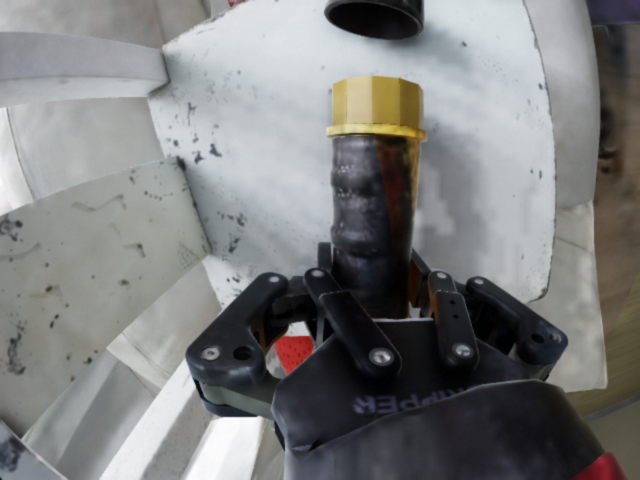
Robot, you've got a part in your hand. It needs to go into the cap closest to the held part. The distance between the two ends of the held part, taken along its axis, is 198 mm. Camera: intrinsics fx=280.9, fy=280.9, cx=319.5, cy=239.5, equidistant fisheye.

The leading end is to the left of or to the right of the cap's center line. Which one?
right
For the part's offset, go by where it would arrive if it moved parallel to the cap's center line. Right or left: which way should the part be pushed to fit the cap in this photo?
It should be pushed to the left.
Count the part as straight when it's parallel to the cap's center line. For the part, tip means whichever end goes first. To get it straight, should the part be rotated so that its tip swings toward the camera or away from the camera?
Toward the camera
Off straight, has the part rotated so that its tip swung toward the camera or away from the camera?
Away from the camera
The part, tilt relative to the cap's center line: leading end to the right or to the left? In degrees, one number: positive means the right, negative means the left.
-8.9
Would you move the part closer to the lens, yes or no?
No
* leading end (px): (377, 88)
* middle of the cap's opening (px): (373, 22)
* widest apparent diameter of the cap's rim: 91 px
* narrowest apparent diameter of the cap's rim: 33 px
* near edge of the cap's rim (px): (375, 3)
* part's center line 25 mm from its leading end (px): (377, 136)
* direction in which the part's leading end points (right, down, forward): [0.01, -0.96, -0.28]
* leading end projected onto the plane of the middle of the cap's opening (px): (387, 22)
